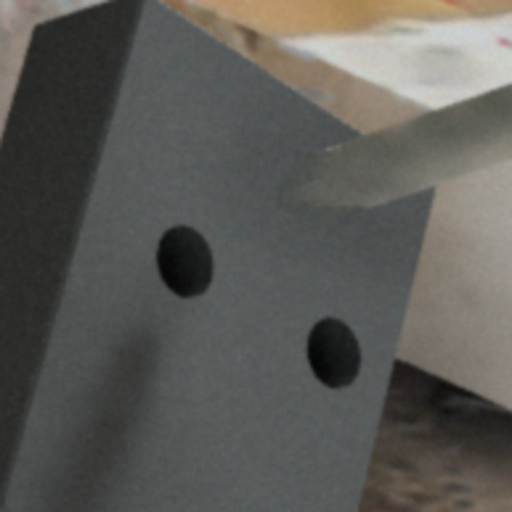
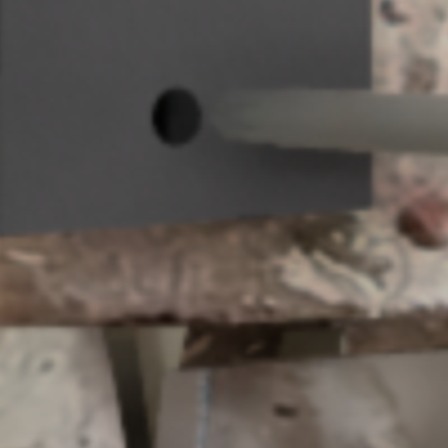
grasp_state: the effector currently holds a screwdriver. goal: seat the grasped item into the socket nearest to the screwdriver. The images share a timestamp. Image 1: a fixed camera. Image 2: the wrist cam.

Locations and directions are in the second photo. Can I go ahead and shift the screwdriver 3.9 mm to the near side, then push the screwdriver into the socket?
Not yet. That move goes the wrong way. Tilt the screwdriver's rear end 4 deg toward the top of the picture, pivoting on its leading end. Move the screwdriver 3.9 mm to the far side. Then guide it straight in.
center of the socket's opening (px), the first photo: (185,261)
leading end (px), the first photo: (283,199)
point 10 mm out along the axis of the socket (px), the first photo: (262,242)
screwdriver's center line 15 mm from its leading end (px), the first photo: (396,161)
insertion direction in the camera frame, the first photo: [-0.60, 0.18, 0.78]
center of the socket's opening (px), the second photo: (176,116)
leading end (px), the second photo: (216,113)
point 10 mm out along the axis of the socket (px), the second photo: (235,112)
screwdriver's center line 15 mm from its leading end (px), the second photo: (311,118)
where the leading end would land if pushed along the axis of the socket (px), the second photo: (147,118)
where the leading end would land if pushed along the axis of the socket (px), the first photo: (194,222)
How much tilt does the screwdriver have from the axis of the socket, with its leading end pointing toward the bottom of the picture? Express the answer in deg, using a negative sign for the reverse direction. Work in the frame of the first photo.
2
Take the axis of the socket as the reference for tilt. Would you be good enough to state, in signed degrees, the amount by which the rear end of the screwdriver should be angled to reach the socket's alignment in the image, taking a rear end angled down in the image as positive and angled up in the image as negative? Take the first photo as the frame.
+2°
